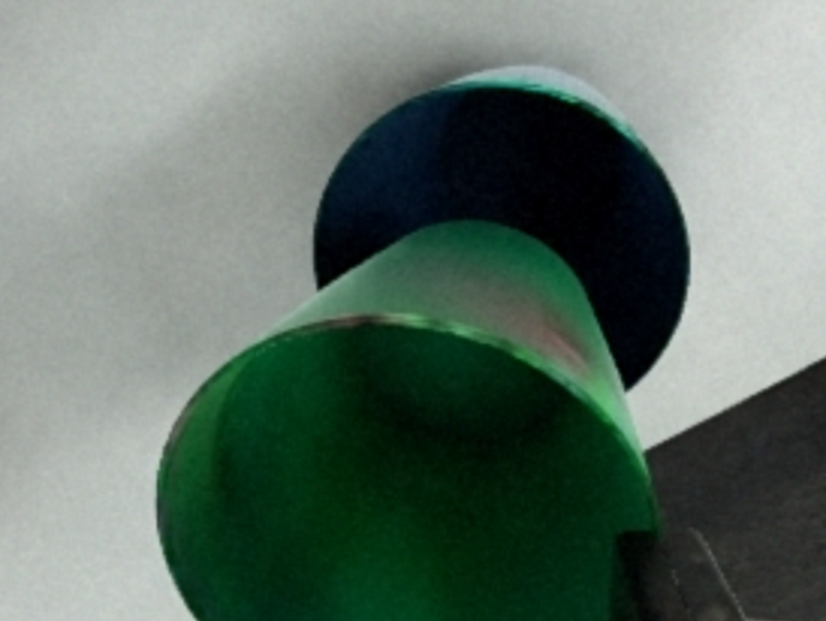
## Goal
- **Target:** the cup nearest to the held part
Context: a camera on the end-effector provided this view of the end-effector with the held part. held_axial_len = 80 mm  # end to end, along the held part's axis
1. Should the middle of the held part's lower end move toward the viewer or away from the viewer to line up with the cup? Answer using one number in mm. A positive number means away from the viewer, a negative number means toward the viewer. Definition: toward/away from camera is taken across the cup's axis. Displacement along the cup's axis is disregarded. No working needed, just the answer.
-16.3
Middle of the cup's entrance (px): (498, 268)
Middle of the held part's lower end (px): (472, 335)
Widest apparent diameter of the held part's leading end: 245 px
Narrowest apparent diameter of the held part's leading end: 220 px
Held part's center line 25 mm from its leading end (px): (456, 390)
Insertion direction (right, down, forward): [0.16, -0.42, 0.89]
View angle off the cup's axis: 23°
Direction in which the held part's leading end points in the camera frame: [0.16, -0.41, 0.90]
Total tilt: 1°
